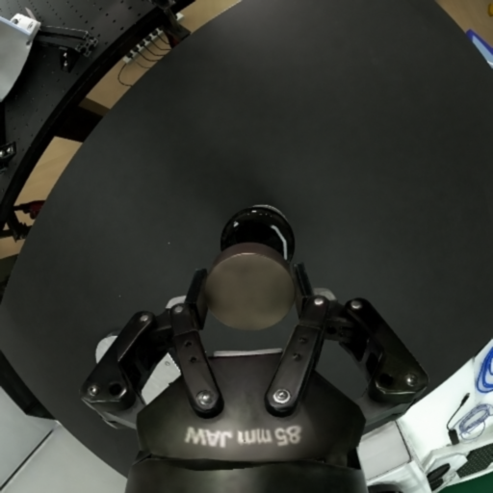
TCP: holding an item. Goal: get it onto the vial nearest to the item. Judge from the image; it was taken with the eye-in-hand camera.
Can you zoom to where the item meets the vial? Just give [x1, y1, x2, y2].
[160, 160, 320, 320]
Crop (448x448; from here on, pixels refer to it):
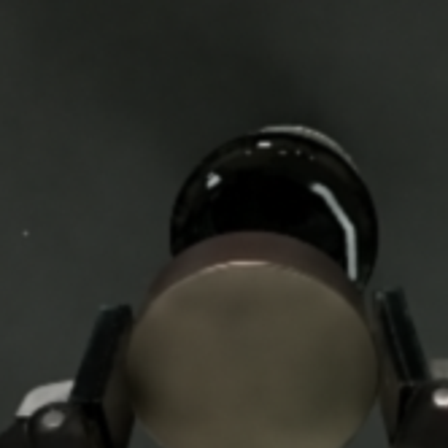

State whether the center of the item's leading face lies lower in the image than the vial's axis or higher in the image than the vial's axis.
Lower

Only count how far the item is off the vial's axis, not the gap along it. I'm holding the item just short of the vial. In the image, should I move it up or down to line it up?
up

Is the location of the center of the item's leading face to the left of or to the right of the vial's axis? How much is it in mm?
Left, 0.9 mm

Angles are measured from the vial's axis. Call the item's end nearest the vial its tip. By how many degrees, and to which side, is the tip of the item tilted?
4° to the left

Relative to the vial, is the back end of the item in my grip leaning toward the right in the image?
Yes

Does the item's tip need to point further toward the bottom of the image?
Yes

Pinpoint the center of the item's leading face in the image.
(253, 339)

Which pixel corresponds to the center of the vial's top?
(265, 257)

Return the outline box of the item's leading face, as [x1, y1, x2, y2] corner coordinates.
[137, 231, 369, 432]

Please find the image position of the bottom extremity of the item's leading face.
(252, 433)

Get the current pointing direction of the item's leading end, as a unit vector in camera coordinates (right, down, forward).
[0.03, -0.37, 0.93]

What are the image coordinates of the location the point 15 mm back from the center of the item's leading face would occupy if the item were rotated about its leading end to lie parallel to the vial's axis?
(246, 362)

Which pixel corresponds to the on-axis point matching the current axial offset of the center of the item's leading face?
(257, 280)

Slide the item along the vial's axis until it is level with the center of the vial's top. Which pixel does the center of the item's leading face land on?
(262, 309)

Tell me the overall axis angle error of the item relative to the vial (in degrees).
12°
